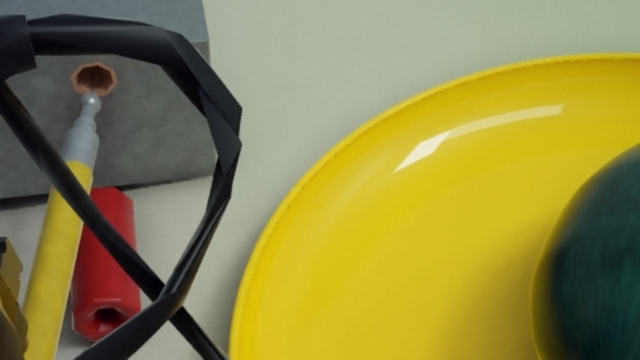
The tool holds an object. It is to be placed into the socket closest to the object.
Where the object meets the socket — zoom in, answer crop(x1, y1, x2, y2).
crop(10, 40, 150, 180)
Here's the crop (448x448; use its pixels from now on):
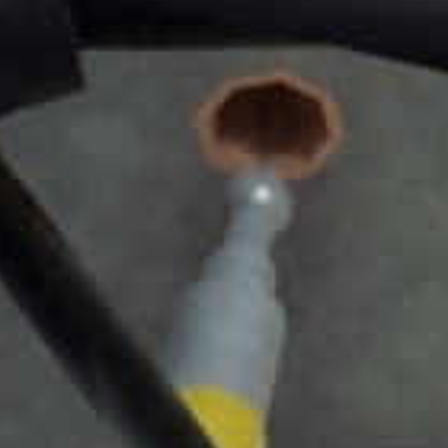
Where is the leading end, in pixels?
x=264, y=168
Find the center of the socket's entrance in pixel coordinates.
x=269, y=128
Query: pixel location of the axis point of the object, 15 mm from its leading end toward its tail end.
x=236, y=292
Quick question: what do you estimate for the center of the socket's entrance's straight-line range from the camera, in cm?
35.2 cm
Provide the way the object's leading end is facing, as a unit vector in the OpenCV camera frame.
[0.03, -0.73, 0.68]
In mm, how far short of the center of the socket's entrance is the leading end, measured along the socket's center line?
8.3 mm
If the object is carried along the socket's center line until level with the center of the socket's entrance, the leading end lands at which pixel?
x=260, y=106
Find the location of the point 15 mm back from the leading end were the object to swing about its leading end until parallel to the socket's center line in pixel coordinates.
x=271, y=285
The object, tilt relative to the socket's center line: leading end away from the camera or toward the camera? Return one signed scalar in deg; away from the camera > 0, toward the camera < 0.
-3
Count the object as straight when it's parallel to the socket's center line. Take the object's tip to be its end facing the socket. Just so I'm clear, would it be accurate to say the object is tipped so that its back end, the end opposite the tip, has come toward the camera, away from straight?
No
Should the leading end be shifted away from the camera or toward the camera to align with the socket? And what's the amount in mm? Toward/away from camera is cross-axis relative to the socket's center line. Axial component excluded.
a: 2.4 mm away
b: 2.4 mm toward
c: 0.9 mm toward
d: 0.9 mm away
a
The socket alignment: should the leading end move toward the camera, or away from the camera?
Away
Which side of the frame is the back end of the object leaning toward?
Left
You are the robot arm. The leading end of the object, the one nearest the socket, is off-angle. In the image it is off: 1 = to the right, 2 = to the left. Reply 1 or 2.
1
